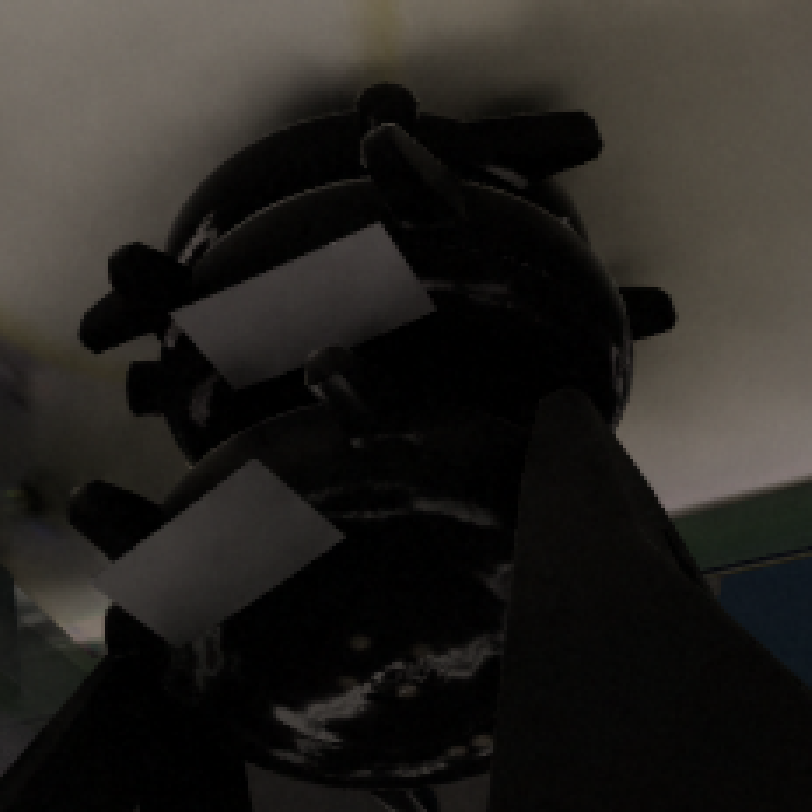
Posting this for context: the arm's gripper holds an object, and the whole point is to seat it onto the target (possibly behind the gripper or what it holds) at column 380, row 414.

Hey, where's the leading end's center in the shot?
[381, 571]

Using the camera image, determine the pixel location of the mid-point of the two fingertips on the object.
[369, 557]

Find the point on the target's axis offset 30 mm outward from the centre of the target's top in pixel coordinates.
[395, 707]

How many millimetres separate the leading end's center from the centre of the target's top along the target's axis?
8.9 mm

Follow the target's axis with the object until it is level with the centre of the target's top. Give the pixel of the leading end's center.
[378, 496]

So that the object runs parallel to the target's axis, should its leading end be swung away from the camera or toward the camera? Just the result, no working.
toward

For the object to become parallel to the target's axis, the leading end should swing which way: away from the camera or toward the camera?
toward

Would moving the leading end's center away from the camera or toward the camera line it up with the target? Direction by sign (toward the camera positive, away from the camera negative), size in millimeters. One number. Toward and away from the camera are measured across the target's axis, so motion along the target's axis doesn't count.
+12.4

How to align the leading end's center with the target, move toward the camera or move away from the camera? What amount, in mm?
toward, 12.4 mm
